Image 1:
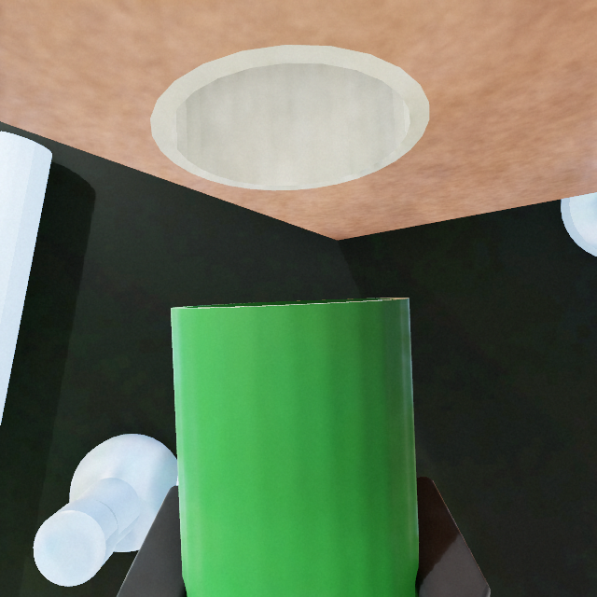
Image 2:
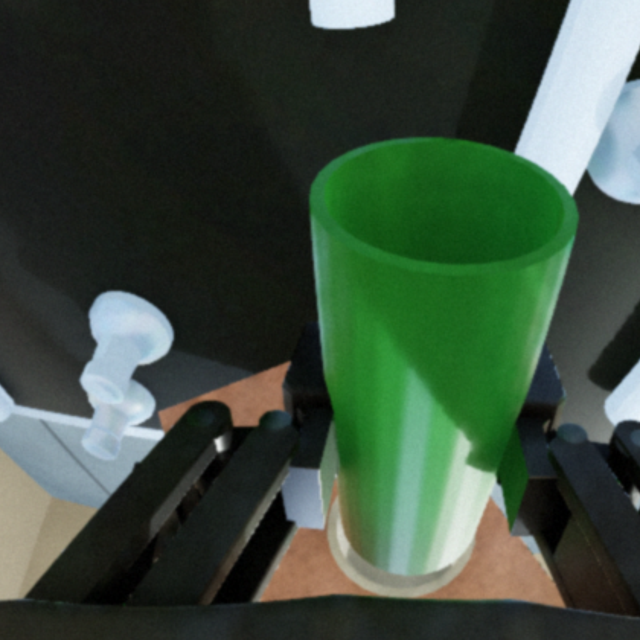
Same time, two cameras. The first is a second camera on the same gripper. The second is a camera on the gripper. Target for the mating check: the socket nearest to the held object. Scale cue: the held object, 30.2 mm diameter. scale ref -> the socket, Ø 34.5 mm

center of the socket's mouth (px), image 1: (291, 143)
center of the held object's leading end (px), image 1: (290, 302)
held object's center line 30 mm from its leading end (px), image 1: (299, 526)
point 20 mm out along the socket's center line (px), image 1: (298, 273)
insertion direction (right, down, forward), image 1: [-0.05, -1.00, 0.07]
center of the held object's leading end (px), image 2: (409, 512)
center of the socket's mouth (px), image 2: (401, 527)
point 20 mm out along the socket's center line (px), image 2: (404, 498)
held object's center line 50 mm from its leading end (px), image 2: (427, 363)
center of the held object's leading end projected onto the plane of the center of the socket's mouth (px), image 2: (405, 545)
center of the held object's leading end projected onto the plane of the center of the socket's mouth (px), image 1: (281, 125)
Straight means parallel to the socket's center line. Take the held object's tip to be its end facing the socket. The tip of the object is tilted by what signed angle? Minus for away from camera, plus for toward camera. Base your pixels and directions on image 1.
+4°
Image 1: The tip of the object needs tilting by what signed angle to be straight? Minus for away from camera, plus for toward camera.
-4°
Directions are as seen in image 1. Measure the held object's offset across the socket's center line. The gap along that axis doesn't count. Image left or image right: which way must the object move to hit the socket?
Image right
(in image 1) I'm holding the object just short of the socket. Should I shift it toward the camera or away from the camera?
I should shift it away from the camera.
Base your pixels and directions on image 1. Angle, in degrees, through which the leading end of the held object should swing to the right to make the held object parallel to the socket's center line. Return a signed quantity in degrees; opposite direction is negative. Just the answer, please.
-1
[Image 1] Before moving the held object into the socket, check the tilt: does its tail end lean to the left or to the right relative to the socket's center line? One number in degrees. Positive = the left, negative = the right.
1
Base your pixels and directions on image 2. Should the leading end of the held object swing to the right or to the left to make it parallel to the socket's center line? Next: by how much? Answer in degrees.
right, 1°
